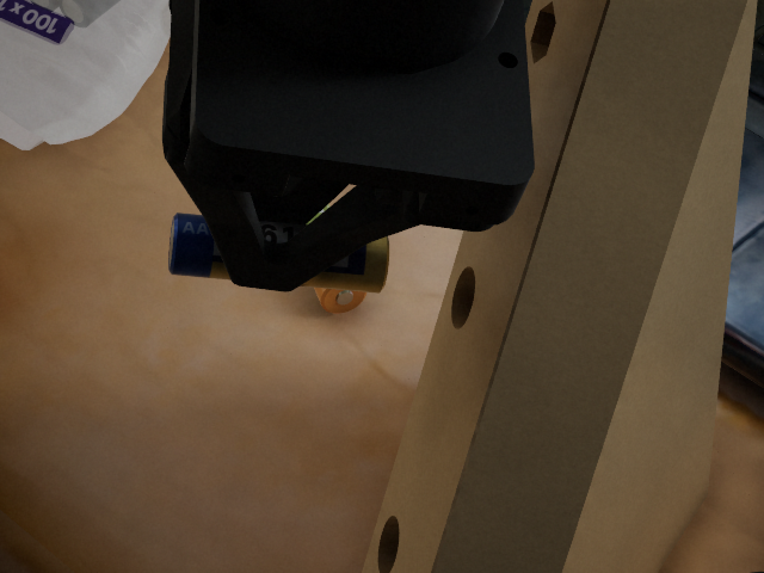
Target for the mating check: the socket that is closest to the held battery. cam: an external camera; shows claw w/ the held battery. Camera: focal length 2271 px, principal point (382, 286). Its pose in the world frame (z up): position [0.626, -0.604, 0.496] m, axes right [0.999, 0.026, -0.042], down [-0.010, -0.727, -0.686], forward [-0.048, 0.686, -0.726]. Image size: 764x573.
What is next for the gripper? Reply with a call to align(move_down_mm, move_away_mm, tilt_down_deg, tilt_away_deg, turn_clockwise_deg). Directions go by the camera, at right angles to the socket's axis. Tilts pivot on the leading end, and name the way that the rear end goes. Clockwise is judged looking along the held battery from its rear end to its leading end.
align(4.4, -1.0, -6, -7, 0)
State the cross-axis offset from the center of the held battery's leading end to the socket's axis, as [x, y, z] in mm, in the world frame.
[-0.6, -3.8, -2.3]
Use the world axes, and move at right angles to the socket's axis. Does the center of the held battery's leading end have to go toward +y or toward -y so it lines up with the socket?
-y
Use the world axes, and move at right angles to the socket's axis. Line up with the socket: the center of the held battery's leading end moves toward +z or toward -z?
-z
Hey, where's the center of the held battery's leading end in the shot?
(386, 263)
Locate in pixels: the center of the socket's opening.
(463, 297)
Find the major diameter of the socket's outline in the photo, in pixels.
64 px
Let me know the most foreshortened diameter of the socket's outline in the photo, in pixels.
20 px
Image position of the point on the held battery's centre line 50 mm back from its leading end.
(173, 243)
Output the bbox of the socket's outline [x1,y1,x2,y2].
[451, 266, 475, 329]
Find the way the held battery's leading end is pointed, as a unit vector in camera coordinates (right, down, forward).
[0.98, 0.09, 0.16]
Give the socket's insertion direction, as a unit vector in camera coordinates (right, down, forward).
[0.94, 0.19, 0.29]
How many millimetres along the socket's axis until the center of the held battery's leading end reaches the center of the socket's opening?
19.9 mm
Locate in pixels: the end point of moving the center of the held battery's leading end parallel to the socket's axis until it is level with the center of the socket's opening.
(465, 279)
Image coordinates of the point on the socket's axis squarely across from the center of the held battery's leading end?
(384, 281)
